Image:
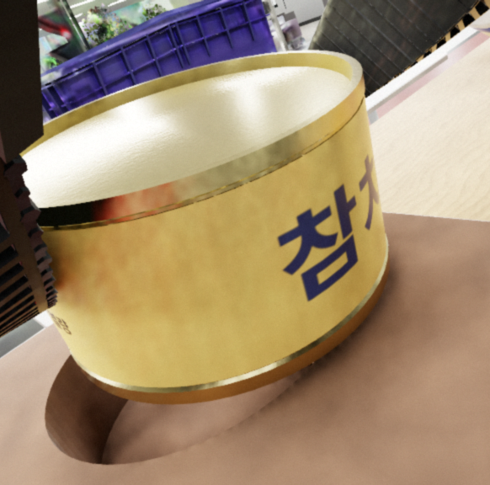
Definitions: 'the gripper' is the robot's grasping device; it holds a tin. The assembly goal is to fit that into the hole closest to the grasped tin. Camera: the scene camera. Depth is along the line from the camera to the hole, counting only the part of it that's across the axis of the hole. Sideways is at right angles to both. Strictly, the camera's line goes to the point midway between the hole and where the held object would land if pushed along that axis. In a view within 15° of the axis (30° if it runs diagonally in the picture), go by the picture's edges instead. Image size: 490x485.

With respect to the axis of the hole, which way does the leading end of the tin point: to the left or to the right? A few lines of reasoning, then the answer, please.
Leading end at (228, 275)
30 mm back along its center line: (186, 157)
If it were straight, that would be at (170, 159)
The difference has a component of 13.8 px to the right
At about 4.86 px/mm, that's 13.8 / 4.86 = 2.8 mm
Its upper end leans asin(2.8 / 30) = 5° that way, so its leading end points to the left
So: Left
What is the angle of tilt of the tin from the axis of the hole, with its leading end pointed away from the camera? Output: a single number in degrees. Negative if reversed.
8
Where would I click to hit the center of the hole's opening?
(197, 324)
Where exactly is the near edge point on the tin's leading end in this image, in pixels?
(289, 375)
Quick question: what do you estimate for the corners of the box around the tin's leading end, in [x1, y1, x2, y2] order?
[72, 197, 389, 403]
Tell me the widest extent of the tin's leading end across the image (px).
331 px
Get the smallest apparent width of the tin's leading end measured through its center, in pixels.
183 px
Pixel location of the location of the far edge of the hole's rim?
(174, 269)
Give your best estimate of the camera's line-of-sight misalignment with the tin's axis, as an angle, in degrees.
58°
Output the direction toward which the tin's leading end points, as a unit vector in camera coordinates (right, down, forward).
[0.23, 0.83, 0.51]
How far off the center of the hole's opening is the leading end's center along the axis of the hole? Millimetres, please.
7.6 mm
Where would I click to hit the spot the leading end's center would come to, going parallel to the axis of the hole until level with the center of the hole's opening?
(241, 300)
